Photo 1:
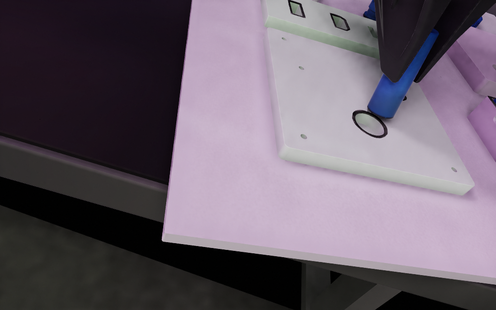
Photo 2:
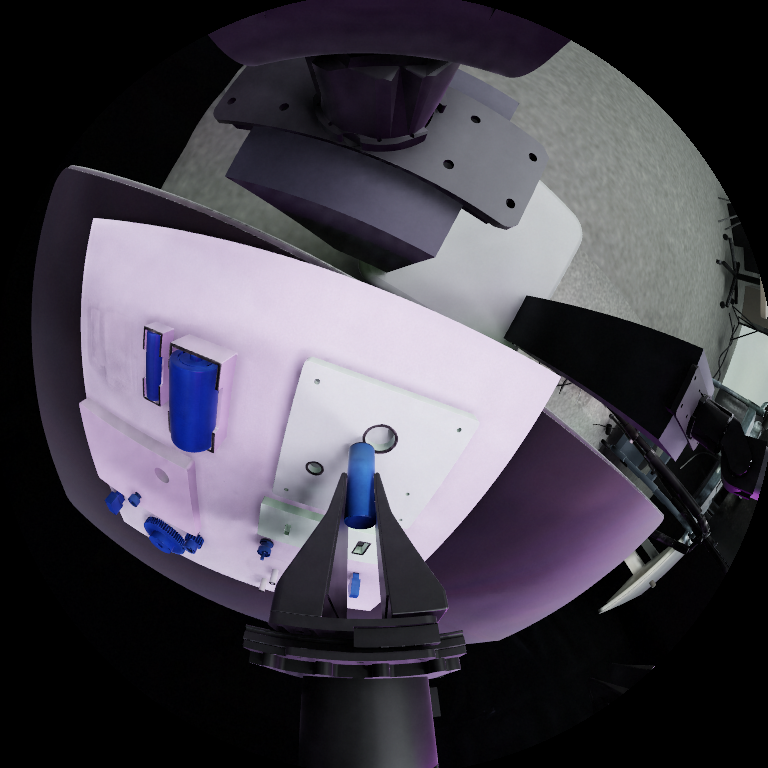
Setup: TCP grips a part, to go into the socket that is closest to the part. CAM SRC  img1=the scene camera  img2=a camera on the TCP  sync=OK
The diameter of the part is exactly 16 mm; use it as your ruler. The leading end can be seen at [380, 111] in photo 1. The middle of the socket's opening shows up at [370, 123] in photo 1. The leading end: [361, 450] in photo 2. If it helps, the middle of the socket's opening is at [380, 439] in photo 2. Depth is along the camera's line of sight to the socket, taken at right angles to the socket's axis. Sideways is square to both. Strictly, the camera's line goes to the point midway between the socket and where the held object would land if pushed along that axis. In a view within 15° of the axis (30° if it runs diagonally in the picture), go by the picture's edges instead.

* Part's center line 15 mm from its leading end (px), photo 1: [392, 88]
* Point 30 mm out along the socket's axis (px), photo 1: [402, 81]
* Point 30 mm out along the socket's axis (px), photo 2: [382, 471]
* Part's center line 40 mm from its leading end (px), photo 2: [360, 506]
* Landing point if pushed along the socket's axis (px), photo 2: [361, 448]
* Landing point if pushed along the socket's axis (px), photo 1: [377, 114]

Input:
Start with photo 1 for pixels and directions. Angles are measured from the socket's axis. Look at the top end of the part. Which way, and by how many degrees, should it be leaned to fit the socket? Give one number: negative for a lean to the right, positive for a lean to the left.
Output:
-9°

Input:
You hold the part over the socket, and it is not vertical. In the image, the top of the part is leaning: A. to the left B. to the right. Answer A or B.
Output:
A

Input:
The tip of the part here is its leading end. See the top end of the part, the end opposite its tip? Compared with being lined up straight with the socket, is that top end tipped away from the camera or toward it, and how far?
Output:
Away from the camera, 6 degrees.

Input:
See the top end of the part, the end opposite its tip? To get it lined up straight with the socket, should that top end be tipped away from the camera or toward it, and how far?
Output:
Toward the camera, 6 degrees.

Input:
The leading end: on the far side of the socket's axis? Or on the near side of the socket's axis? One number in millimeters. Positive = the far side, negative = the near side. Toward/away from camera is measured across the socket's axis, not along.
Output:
13.1

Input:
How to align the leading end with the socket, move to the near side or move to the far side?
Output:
Near side

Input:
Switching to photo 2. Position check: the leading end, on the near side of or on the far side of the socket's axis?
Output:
Far side
